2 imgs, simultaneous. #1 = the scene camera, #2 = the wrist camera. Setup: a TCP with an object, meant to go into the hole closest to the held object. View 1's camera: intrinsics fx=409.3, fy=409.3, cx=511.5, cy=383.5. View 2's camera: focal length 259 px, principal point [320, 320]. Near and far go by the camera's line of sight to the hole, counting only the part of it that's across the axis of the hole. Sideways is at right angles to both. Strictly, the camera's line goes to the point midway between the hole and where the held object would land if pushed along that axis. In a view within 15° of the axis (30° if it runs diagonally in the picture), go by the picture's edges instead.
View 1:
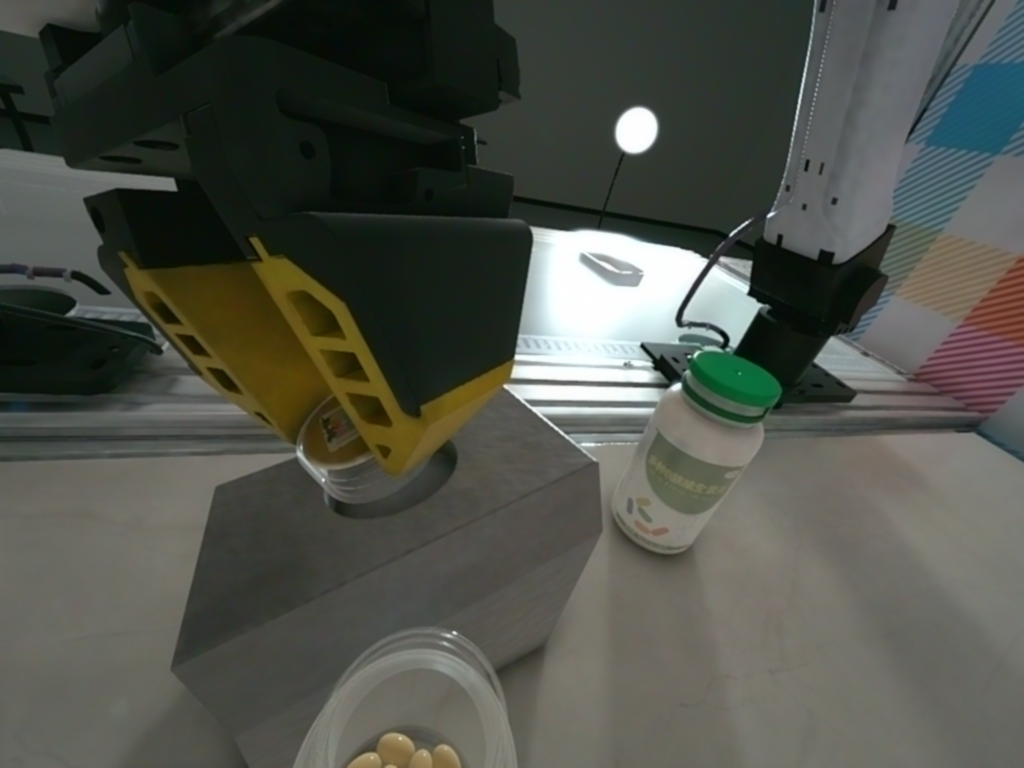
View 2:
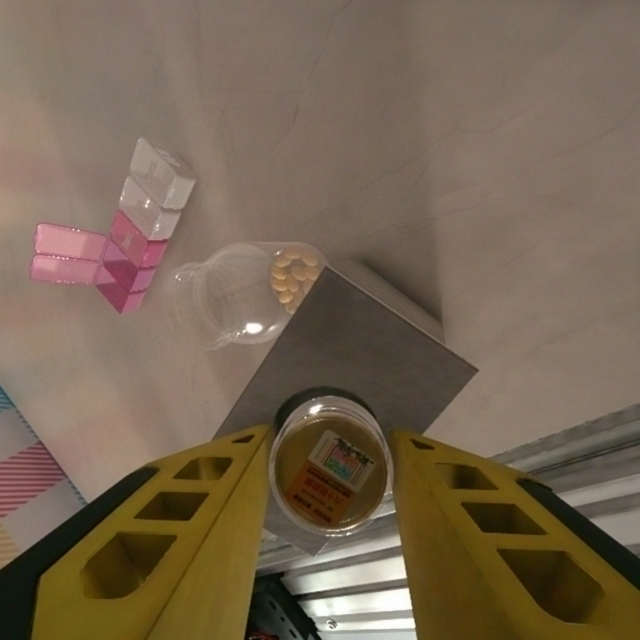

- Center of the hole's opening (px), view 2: [325, 436]
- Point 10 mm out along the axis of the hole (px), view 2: [324, 454]
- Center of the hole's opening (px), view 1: [392, 468]
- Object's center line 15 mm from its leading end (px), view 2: [330, 471]
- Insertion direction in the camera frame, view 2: [0.05, -0.21, 0.98]
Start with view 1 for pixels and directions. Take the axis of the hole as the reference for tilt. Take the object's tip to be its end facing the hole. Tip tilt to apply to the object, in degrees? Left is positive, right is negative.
+12°
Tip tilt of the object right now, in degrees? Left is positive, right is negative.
-12°
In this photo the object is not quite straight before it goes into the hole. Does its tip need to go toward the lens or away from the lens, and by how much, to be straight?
Toward the lens, 10°
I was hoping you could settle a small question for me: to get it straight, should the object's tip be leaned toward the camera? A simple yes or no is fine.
Yes
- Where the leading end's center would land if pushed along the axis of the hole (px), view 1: [387, 466]
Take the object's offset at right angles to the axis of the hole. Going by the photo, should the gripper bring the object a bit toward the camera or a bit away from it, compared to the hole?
A bit toward the camera, 2.1 mm.
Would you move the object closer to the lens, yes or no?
Yes
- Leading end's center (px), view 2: [331, 450]
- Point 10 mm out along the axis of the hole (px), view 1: [383, 443]
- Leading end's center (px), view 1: [381, 448]
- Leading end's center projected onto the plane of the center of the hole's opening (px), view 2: [331, 437]
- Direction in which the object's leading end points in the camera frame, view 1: [0.25, 0.71, 0.65]
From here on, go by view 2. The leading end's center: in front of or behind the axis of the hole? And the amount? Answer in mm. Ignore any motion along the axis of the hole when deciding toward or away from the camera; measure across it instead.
Behind, 0.2 mm
